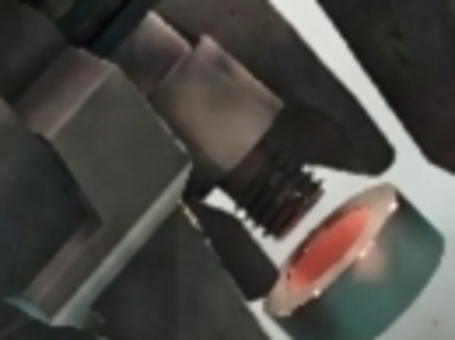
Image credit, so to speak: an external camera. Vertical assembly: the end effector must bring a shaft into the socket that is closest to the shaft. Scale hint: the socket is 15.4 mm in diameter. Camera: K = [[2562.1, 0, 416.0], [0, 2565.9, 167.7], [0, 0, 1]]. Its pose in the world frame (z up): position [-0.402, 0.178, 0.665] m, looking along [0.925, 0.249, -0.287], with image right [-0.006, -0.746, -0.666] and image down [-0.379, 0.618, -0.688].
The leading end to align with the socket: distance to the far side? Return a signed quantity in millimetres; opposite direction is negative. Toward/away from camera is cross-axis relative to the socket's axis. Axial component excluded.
-4.7
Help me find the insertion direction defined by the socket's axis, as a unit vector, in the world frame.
[0.00, 0.00, -1.00]
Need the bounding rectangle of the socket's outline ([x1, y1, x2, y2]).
[287, 207, 369, 289]
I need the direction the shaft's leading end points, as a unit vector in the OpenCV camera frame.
[0.75, 0.66, 0.07]
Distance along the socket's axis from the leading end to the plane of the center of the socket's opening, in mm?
4.3 mm
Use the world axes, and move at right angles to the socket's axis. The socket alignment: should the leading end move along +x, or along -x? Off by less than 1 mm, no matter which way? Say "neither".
-x
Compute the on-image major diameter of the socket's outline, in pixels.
112 px
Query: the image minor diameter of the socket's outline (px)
32 px
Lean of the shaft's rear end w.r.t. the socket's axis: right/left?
Left
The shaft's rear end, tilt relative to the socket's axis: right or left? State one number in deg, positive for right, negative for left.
-4
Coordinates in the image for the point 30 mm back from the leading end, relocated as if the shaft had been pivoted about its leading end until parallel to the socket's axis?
(153, 63)
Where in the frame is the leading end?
(304, 215)
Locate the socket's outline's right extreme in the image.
(368, 208)
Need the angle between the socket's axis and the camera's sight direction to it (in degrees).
73°
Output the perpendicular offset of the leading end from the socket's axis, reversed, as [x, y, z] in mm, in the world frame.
[-4.7, -0.7, 0.0]
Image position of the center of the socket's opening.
(328, 248)
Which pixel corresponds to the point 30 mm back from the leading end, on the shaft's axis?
(140, 71)
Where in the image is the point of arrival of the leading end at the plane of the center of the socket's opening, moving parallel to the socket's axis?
(325, 237)
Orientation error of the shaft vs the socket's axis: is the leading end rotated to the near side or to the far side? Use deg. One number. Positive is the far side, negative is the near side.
-13
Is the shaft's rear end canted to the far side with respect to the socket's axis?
Yes
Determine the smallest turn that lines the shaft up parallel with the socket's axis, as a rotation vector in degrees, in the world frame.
[8, -11, 0]
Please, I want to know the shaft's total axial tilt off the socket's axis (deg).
14°
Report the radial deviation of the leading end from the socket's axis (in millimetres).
4.8 mm
